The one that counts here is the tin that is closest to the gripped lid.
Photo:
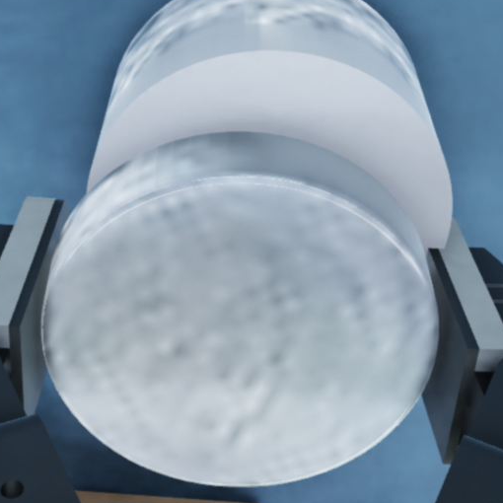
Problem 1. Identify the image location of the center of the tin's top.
(267, 217)
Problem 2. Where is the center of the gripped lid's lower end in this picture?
(237, 297)
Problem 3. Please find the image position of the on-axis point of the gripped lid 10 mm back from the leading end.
(238, 337)
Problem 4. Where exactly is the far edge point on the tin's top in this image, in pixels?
(265, 357)
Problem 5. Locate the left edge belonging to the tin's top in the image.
(85, 216)
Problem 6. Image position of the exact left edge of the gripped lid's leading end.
(50, 298)
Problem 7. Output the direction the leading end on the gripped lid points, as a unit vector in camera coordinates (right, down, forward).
[0.03, -0.46, 0.89]
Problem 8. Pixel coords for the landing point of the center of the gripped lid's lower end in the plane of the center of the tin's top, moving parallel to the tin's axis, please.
(238, 282)
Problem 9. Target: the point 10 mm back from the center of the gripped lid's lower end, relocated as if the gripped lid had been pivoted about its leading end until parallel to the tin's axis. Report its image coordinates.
(236, 338)
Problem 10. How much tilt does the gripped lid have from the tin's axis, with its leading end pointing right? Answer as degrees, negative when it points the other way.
-1
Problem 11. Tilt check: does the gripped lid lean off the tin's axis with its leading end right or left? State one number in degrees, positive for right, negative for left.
-1
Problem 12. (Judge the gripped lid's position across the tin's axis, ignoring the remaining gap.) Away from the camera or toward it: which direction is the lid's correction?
Toward the camera.
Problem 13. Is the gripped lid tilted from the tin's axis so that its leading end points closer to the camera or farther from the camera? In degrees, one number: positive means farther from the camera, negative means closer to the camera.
+1
